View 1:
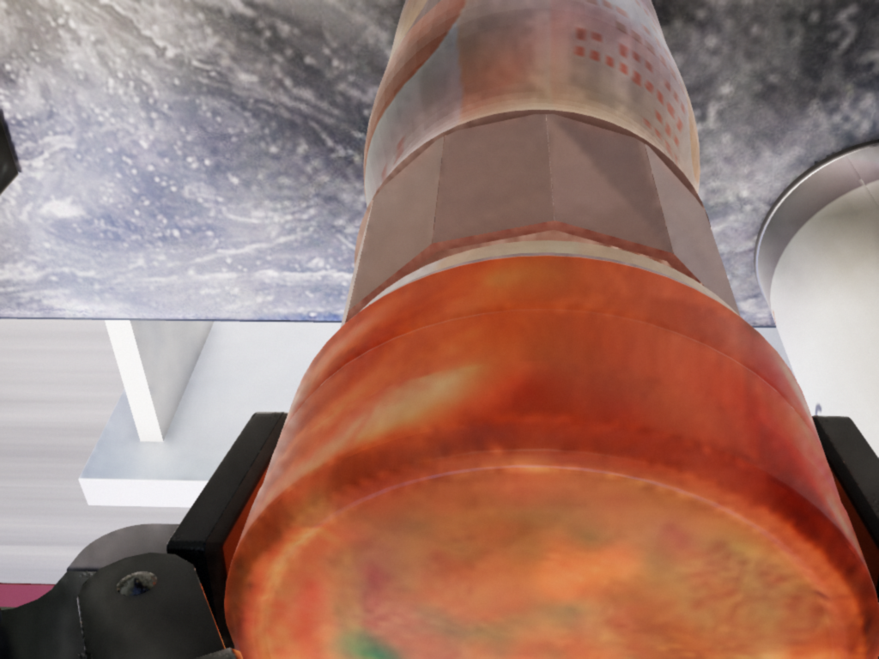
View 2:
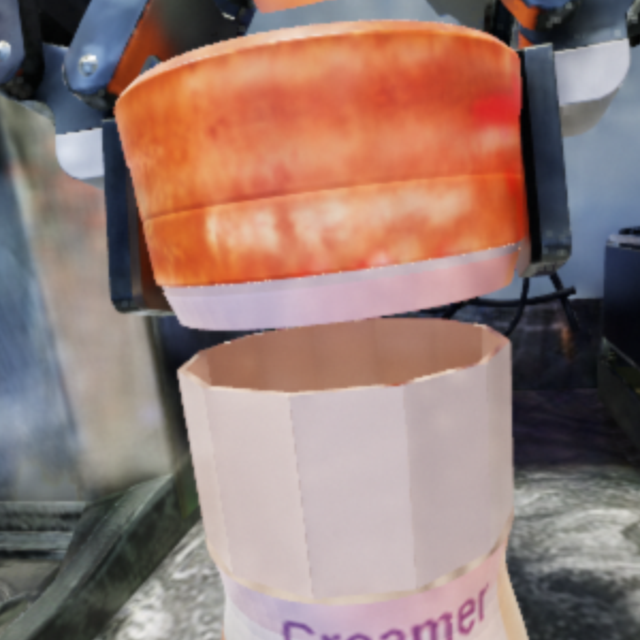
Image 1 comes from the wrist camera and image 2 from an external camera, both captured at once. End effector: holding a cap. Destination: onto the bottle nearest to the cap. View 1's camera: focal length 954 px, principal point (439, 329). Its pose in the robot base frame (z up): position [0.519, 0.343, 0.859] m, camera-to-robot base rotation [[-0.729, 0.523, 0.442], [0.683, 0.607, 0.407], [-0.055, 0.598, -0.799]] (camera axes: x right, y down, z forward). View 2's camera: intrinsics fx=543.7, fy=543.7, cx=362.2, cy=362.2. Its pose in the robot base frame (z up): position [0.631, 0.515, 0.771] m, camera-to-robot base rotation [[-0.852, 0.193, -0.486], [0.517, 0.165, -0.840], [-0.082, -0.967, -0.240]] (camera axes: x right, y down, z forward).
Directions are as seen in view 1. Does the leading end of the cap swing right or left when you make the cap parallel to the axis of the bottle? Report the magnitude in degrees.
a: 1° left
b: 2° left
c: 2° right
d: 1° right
b
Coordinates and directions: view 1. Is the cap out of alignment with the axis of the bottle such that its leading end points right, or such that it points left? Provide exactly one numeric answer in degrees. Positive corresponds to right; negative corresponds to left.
+2
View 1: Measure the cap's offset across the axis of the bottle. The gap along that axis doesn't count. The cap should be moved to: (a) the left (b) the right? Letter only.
a
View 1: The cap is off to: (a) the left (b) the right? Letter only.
b
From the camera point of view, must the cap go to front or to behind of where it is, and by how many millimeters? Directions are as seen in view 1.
To behind, 2.9 mm
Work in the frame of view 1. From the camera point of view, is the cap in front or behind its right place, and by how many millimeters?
In front, 2.9 mm
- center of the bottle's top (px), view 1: (536, 406)
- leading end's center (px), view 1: (543, 437)
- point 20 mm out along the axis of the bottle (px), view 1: (540, 503)
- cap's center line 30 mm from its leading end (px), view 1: (541, 612)
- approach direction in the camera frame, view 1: [0.06, -0.60, 0.80]
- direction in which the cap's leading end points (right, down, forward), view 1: [0.09, -0.60, 0.79]
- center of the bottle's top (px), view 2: (344, 346)
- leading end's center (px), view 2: (346, 295)
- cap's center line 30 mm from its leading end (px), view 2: (326, 138)
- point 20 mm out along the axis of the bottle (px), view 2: (335, 246)
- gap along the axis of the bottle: 10.0 mm
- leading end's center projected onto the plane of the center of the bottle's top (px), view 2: (350, 343)
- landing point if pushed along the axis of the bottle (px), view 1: (541, 391)
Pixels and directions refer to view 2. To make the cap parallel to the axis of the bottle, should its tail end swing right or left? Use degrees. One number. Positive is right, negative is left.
+2
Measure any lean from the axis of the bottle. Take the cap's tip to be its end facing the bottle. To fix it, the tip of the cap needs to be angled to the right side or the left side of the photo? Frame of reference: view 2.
It needs to be angled to the left side.
